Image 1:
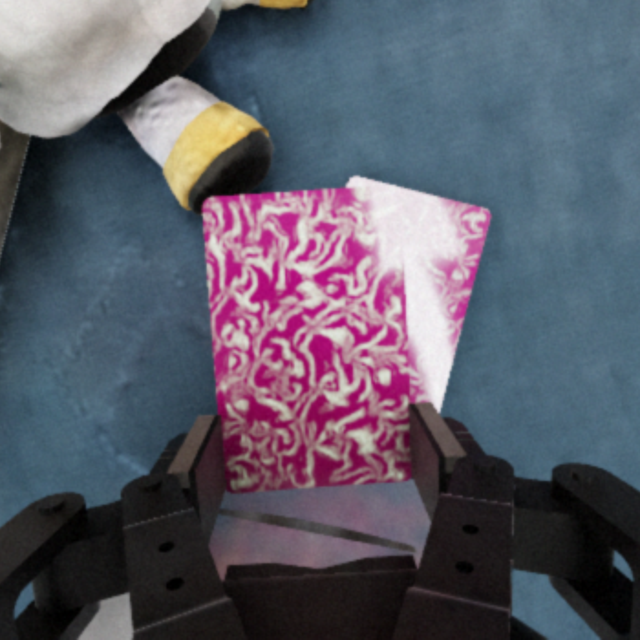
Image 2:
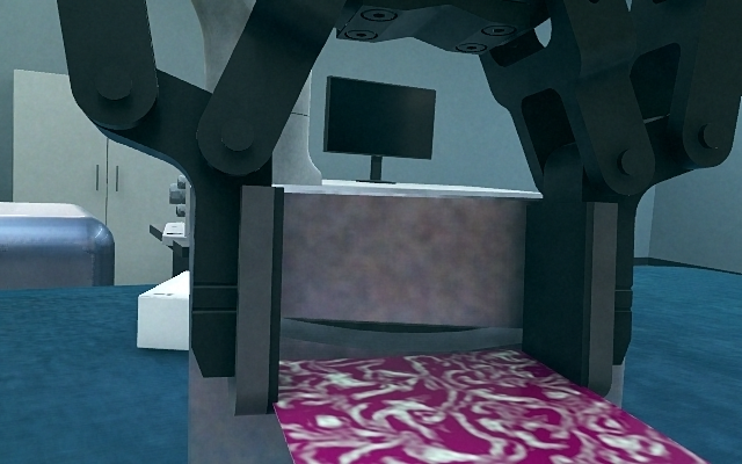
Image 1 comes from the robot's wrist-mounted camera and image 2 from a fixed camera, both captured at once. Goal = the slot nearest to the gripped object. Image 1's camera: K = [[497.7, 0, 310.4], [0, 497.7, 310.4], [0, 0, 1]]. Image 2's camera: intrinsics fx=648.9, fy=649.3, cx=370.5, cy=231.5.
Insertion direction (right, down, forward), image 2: [-0.01, -0.10, 1.00]
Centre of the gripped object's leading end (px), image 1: [319, 487]
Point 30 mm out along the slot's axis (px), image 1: [333, 431]
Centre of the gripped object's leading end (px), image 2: [395, 355]
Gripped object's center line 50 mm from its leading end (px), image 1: [308, 322]
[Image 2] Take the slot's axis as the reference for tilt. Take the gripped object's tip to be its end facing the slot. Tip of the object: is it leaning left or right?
Left.
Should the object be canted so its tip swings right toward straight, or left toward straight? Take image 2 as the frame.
Right
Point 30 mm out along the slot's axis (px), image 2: [398, 380]
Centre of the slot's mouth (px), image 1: [312, 526]
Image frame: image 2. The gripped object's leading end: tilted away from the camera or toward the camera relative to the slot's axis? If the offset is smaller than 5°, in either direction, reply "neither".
neither
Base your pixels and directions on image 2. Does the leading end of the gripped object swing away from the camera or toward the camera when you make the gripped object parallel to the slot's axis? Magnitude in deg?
Away, 3°
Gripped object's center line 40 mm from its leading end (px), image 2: [478, 435]
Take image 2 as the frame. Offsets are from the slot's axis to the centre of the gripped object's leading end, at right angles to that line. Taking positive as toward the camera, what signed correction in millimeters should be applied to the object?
+0.8 mm
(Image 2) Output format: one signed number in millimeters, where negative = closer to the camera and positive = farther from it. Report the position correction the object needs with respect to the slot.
-0.8
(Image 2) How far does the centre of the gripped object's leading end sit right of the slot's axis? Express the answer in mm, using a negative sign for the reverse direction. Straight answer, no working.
0.2
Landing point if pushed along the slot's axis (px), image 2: [393, 340]
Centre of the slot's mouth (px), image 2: [392, 336]
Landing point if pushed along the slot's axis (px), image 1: [311, 525]
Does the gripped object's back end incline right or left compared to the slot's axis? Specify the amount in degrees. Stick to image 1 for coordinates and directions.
Left, 15°
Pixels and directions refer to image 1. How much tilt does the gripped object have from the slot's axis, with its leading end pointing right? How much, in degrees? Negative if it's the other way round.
15
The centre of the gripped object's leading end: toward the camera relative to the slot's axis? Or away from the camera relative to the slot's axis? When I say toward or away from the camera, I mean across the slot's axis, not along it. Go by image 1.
Away
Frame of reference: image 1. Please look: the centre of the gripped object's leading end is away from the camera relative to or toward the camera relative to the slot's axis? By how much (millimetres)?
Away, 0.8 mm
